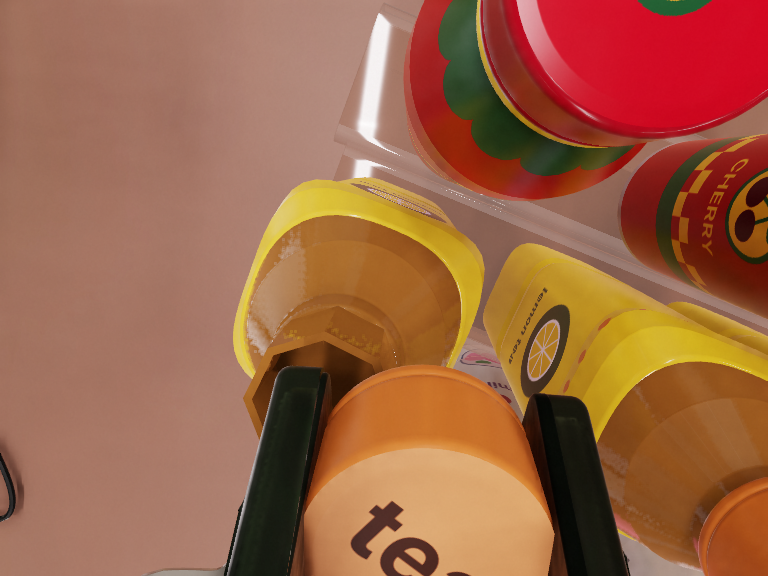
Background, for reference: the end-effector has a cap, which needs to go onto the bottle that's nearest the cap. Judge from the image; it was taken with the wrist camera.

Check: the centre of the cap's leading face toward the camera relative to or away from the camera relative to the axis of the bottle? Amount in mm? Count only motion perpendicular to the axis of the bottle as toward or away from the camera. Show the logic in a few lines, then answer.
Leading end at (422, 455), bottle at (319, 405)
Gap along the axis ≈ 8.6 mm
Pushed straight on, it lands at (421, 428)
Its miss has a component of 6.3 px away from the camera
Scale that way ≈ 5.54 px/mm
Offset = 6.3 / 5.54 = 1.1 mm
Answer: Away, 1.1 mm
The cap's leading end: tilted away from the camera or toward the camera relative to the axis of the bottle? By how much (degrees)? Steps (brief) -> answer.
If it were straight, the cap would be seen about 29° from end-on
It's seen about 34° from end-on
Its tail end leans 34 - 29 = 5° away from the camera, so its leading end points toward the camera
Answer: Toward, 5 deg
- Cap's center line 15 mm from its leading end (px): (424, 525)
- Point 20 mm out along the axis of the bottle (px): (294, 470)
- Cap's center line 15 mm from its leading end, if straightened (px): (425, 517)
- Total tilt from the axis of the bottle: 5 deg
